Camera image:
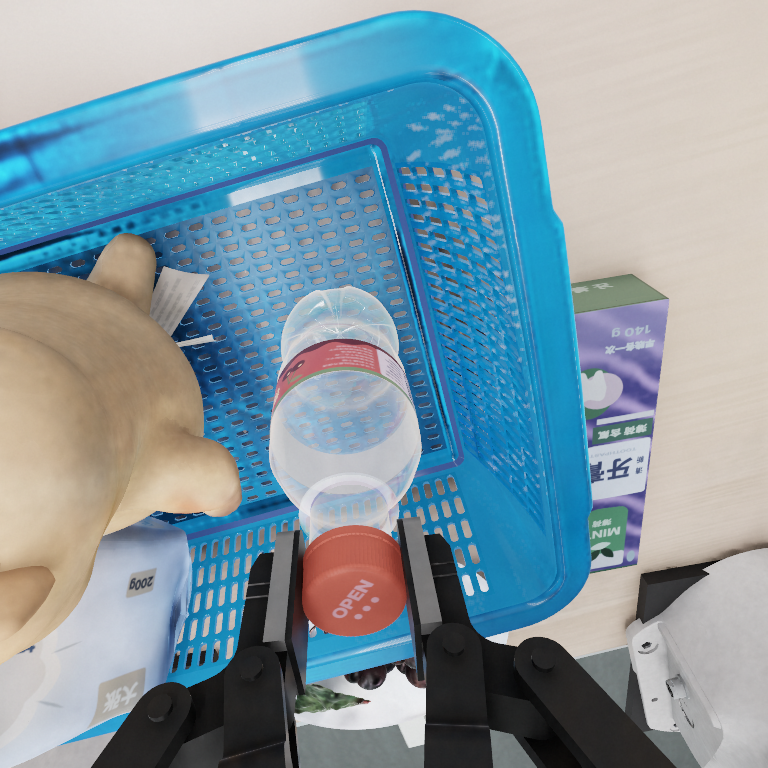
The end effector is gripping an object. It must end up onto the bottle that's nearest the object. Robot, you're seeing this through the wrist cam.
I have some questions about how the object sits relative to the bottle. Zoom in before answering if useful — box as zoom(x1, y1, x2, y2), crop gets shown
zoom(260, 440, 450, 630)
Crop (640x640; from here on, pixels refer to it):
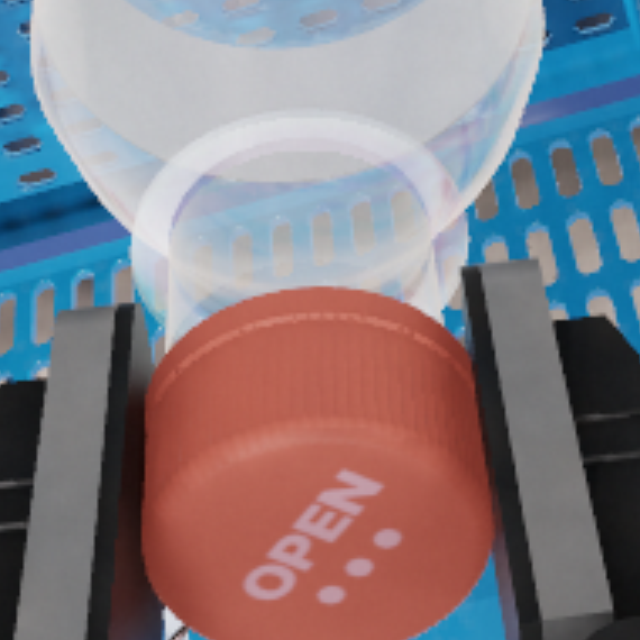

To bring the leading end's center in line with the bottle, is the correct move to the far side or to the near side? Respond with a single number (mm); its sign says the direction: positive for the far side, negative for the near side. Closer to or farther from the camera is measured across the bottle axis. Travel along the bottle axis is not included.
0

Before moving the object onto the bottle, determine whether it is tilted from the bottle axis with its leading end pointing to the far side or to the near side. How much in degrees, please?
Near side, 1°

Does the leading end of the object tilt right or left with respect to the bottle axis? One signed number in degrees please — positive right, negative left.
1

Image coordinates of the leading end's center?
(313, 410)

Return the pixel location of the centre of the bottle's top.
(301, 253)

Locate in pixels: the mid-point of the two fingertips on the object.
(313, 414)

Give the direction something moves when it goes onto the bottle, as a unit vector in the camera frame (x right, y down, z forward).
[-0.09, -0.48, 0.87]

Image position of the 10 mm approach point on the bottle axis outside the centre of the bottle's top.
(305, 329)

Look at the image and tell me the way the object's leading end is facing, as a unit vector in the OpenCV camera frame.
[-0.08, -0.49, 0.87]

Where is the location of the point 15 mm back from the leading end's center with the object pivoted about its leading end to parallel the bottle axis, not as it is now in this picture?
(321, 554)

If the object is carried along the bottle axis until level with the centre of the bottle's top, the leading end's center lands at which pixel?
(305, 254)
